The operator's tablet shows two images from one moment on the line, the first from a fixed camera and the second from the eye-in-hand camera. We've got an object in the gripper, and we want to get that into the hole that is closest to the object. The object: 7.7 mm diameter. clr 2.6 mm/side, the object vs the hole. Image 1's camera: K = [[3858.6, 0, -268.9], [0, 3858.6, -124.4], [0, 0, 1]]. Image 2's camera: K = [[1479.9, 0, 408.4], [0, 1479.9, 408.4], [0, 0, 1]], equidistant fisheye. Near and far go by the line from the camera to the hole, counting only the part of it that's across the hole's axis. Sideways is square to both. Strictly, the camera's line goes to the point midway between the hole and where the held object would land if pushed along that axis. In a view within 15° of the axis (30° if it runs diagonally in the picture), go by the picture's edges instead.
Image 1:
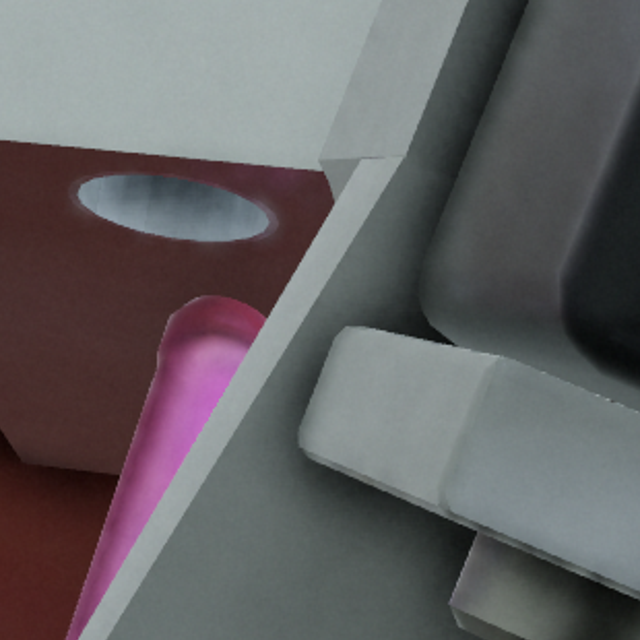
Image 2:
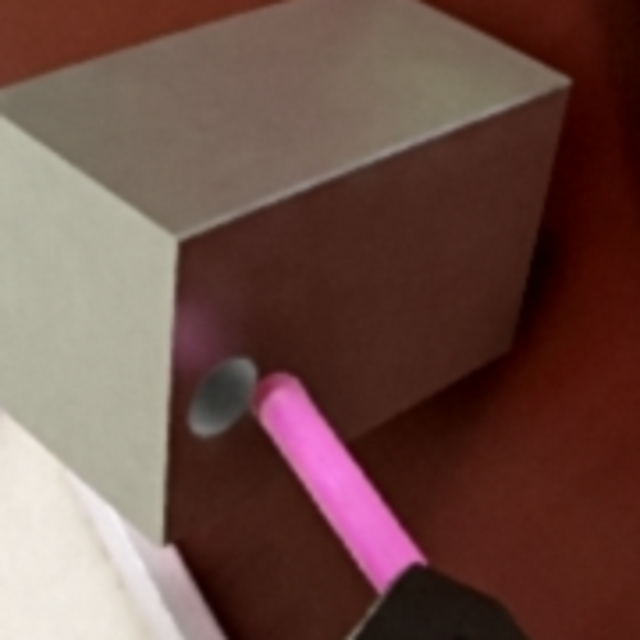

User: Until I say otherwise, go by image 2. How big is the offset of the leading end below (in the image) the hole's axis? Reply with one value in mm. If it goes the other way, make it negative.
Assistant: -5.0
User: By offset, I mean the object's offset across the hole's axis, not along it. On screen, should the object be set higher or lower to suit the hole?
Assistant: lower
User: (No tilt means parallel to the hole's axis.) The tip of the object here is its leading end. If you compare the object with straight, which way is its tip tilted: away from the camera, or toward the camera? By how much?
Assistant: Away from the camera, 5.6 degrees
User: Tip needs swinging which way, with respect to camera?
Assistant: Toward the camera.
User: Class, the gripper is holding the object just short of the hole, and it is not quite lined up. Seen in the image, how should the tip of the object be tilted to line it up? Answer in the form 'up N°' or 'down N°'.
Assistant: down 14.8°
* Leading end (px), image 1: (229, 320)
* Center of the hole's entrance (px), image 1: (172, 208)
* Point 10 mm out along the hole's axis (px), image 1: (150, 349)
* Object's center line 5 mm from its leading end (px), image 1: (208, 382)
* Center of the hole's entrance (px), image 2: (223, 397)
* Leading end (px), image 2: (270, 389)
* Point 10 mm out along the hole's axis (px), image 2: (269, 433)
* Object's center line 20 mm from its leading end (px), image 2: (338, 486)
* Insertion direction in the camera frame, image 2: [-0.72, -0.51, 0.47]
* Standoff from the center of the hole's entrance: 6.6 mm
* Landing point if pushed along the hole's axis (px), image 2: (239, 366)
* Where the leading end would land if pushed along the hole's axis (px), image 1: (242, 228)
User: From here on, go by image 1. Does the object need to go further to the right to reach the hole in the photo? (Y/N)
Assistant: N
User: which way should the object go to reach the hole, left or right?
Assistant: left
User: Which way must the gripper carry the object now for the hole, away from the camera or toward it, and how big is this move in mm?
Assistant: Toward the camera, 1.9 mm.
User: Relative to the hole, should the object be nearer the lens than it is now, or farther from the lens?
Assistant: Nearer
